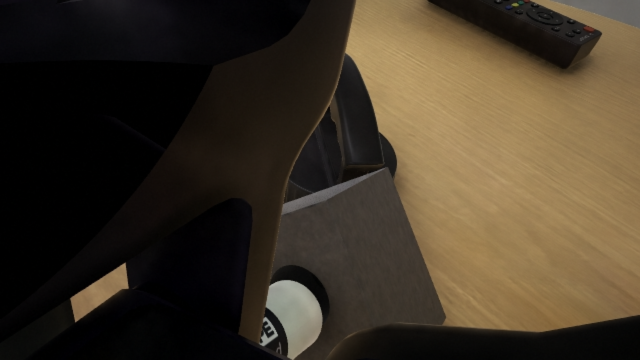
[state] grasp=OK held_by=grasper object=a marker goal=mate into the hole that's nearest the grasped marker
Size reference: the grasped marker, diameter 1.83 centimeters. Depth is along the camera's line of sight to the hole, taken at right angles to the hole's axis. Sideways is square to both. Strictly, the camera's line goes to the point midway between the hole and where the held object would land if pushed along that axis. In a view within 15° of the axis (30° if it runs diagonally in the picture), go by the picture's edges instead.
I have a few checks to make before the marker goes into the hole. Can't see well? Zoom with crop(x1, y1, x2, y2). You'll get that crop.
crop(230, 220, 360, 350)
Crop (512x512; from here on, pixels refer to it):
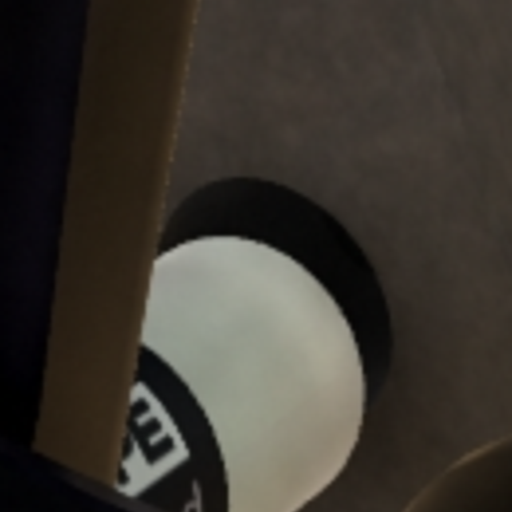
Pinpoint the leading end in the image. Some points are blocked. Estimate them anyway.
[242, 370]
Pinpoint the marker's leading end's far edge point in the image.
[154, 442]
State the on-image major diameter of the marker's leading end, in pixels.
282
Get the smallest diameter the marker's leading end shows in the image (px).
229
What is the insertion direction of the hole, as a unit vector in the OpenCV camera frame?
[0.49, -0.22, 0.84]
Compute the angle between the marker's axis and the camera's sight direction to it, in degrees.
35
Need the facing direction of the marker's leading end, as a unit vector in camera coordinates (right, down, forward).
[0.42, -0.07, 0.90]
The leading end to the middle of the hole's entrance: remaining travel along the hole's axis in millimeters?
6.9 mm
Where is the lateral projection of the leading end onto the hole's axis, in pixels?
[215, 353]
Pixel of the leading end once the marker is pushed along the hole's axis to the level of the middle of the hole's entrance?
[295, 324]
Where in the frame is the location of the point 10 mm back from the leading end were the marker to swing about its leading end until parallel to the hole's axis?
[154, 446]
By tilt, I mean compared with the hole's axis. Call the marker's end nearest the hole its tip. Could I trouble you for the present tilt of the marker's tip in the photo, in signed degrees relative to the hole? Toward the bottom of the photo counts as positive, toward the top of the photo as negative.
+3°
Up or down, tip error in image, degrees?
Down 3°
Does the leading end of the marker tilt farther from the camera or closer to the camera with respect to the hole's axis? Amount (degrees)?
10° farther
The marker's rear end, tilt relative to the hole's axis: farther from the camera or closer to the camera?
Closer
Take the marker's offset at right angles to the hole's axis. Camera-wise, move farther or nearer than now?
Farther
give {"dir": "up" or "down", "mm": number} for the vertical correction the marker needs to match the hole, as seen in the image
{"dir": "up", "mm": 2.0}
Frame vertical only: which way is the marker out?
Toward the bottom
